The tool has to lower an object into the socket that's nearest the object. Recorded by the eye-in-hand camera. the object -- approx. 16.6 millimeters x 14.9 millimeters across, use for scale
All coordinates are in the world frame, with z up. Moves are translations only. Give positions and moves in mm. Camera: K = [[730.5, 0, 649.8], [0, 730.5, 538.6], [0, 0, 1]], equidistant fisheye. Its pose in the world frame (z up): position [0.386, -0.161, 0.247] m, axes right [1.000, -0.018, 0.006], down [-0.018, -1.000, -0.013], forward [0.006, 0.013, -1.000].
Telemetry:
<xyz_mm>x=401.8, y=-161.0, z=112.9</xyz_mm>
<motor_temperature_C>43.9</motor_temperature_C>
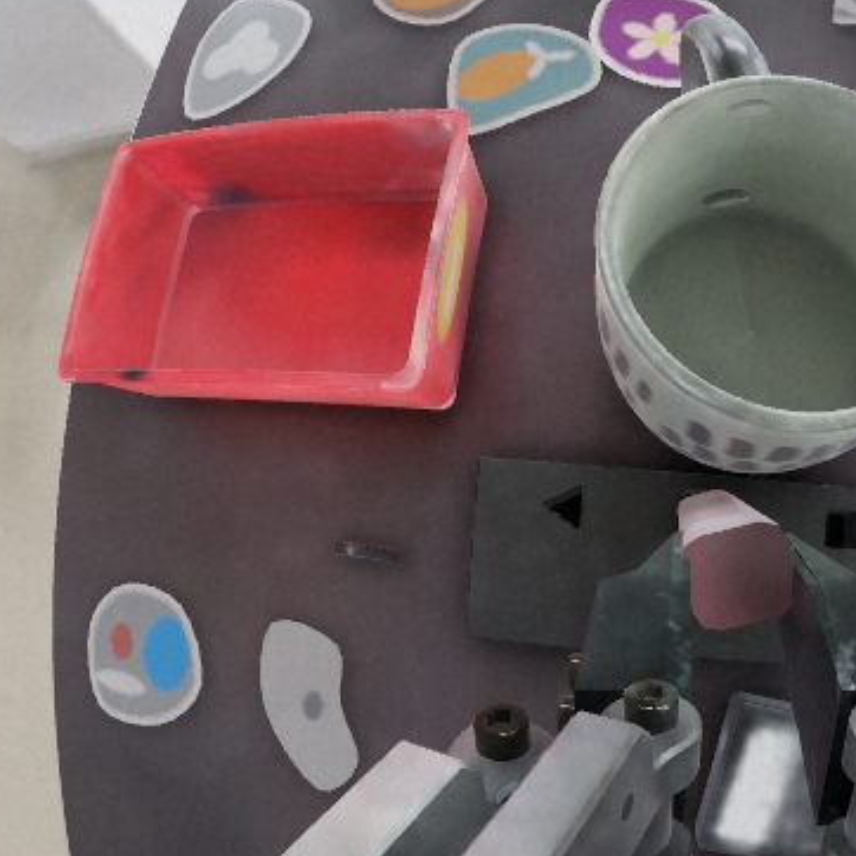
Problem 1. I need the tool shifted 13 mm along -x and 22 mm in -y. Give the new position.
x=388.8, y=-183.0, z=112.9
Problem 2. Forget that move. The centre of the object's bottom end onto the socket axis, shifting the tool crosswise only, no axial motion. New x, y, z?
x=402.0, y=-161.0, z=112.9
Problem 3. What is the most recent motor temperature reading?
43.9 C
